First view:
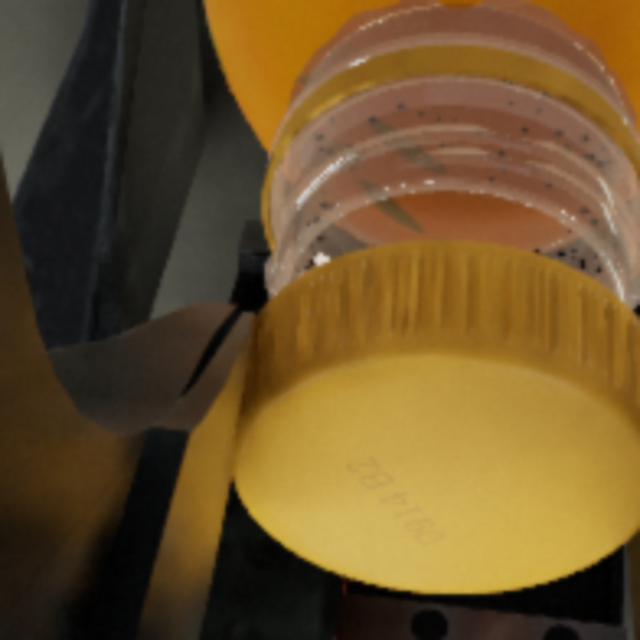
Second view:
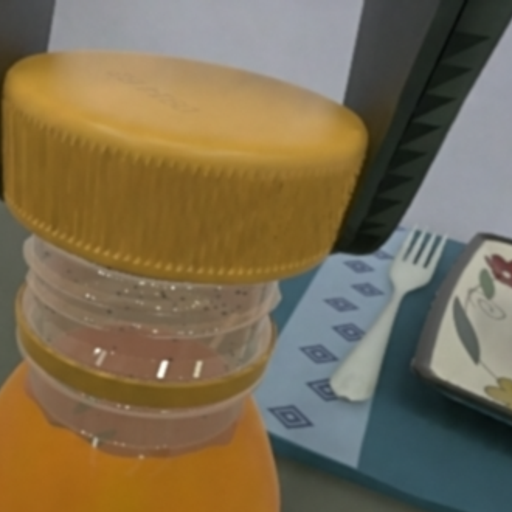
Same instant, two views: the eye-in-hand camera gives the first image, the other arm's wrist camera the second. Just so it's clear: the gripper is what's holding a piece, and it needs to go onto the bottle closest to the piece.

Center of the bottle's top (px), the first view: (452, 315)
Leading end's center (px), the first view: (450, 386)
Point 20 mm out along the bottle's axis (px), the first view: (443, 486)
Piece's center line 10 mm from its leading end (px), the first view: (446, 472)
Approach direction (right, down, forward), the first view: [0.03, -0.78, 0.63]
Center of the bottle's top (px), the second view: (160, 228)
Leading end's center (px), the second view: (170, 206)
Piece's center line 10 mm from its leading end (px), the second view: (186, 111)
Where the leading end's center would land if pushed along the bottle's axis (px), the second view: (164, 244)
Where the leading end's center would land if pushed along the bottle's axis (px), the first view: (452, 350)

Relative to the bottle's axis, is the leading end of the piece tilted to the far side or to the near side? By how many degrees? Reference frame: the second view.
0.8° to the far side

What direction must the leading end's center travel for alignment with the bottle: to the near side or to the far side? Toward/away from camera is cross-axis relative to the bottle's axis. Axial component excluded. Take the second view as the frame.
Far side

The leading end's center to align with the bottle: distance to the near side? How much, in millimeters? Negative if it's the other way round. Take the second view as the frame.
-5.1

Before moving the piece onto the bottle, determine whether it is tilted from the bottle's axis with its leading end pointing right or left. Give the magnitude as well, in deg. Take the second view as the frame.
0.6° left

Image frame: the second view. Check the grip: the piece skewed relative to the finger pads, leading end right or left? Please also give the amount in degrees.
0.0°

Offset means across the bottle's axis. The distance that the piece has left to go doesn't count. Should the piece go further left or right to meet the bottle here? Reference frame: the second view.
left
